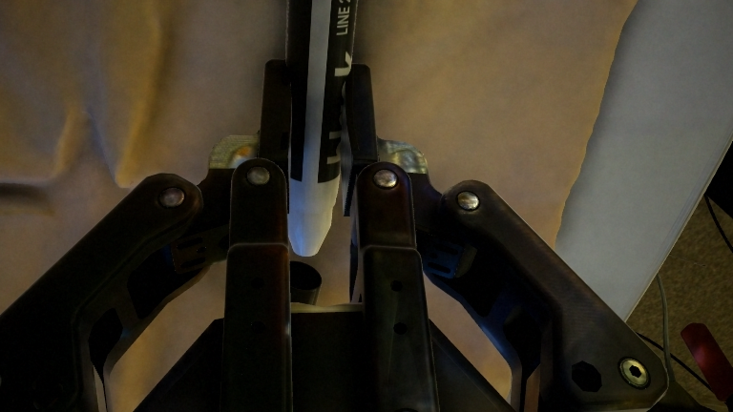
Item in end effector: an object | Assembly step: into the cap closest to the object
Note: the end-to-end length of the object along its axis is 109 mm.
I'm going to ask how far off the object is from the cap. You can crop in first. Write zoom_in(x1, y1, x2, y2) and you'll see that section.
zoom_in(220, 120, 490, 390)
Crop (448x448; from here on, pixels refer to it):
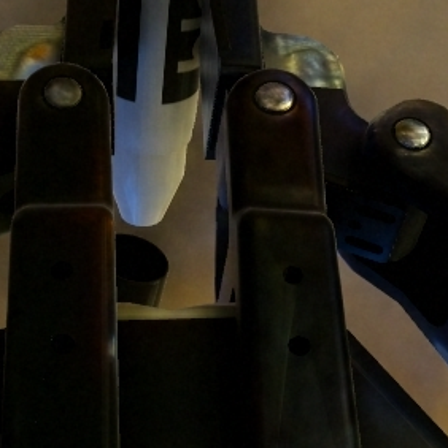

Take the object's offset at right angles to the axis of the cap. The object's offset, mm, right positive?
-1.0 mm

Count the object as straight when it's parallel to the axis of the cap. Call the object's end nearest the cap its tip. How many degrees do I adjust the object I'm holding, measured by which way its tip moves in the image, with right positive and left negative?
-13°

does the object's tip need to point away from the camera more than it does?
no

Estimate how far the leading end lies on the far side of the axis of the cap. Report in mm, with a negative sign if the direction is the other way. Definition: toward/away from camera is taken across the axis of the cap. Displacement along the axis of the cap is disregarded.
-6.1

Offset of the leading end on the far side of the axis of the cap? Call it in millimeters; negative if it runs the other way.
-6.1

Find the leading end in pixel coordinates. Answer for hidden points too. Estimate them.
(142, 213)

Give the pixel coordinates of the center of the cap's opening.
(131, 257)

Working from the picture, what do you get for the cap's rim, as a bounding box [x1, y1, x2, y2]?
[96, 234, 166, 281]

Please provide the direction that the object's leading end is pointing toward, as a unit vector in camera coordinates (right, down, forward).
[-0.11, 0.85, 0.52]

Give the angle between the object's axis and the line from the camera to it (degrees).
54

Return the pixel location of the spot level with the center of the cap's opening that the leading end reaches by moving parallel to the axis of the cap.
(120, 273)

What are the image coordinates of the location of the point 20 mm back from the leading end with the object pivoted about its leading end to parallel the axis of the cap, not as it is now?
(173, 125)
